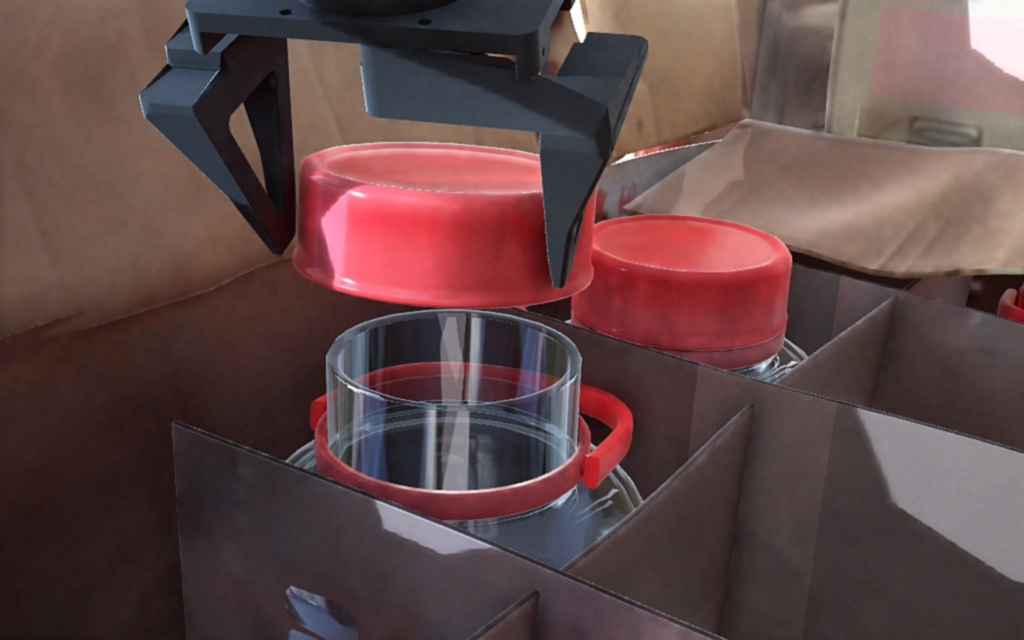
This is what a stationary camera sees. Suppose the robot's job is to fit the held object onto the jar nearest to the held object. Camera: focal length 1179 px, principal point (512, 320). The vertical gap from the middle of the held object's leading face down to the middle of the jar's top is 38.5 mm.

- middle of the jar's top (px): (455, 352)
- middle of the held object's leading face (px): (444, 265)
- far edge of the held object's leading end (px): (445, 230)
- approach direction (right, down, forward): [-0.03, 0.94, 0.35]
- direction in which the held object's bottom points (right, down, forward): [-0.07, 0.95, 0.30]
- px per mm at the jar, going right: 2.6
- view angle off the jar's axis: 68°
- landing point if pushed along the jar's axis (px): (442, 361)
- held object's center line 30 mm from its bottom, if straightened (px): (445, 185)

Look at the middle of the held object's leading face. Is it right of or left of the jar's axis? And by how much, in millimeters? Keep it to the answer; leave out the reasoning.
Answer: left, 4.6 mm

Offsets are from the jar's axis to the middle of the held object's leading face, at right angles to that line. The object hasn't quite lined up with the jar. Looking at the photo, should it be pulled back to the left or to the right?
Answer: It should be pulled back to the right.

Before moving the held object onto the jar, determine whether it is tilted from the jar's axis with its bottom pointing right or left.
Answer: left

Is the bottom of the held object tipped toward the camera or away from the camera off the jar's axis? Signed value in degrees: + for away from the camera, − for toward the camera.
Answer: -3

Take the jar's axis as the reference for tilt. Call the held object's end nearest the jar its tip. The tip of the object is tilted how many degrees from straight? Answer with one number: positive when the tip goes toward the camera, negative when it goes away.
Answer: +3°

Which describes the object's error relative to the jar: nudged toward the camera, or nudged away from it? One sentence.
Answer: It's nudged toward the camera.
